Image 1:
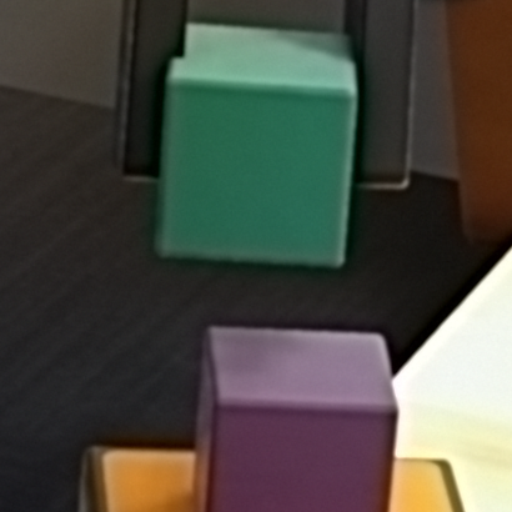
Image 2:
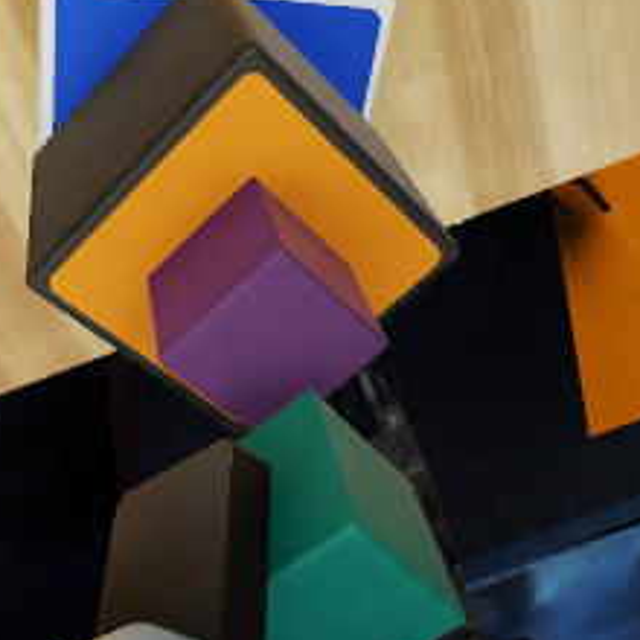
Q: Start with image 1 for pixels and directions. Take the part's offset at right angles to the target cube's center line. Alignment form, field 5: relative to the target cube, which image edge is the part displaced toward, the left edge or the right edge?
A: Left edge

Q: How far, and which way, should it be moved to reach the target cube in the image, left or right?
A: 9 mm right

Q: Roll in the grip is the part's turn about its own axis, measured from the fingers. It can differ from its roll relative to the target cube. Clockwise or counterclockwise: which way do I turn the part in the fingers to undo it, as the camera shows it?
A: counterclockwise

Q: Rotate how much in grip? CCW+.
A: +5°

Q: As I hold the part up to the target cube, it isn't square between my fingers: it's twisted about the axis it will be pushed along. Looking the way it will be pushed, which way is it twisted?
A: Clockwise

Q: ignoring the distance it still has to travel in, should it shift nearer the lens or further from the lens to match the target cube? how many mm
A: nearer the lens, 7 mm

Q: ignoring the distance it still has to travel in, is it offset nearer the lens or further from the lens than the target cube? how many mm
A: further from the lens, 7 mm

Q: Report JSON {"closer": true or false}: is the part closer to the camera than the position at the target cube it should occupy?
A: {"closer": false}

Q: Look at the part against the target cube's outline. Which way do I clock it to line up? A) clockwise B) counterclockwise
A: B

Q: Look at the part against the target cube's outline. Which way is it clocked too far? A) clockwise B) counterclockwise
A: A

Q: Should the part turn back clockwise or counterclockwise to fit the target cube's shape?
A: counterclockwise
